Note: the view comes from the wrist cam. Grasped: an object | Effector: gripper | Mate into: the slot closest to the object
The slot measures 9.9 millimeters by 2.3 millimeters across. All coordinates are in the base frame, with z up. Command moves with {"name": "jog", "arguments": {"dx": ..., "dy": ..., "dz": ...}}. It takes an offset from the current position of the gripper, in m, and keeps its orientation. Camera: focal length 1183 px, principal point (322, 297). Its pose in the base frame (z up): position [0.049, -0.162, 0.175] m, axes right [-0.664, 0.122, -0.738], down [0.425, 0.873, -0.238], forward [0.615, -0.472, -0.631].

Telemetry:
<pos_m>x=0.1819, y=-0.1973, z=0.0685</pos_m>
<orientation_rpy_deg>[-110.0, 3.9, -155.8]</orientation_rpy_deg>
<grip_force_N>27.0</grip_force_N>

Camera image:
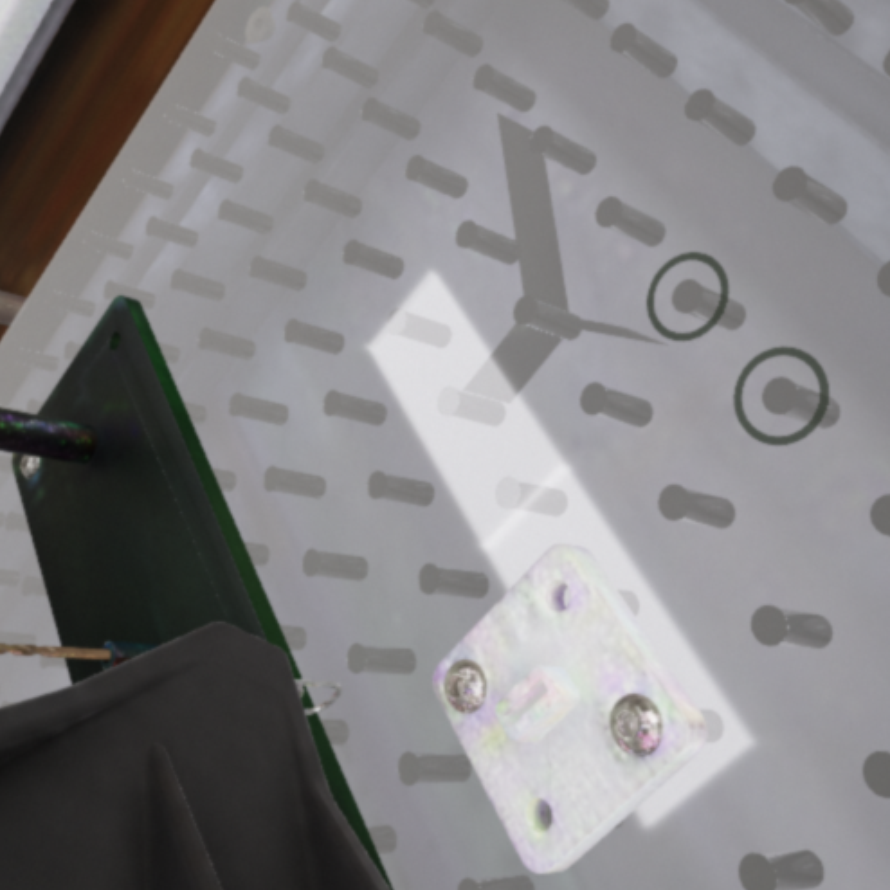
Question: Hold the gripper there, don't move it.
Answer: {"name": "jog", "arguments": {"dx": 0.0000, "dy": 0.0000, "dz": 0.0000}}

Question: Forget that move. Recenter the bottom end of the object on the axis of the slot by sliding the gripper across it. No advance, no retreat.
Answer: {"name": "jog", "arguments": {"dx": -0.0055, "dy": 0.0009, "dz": 0.0000}}
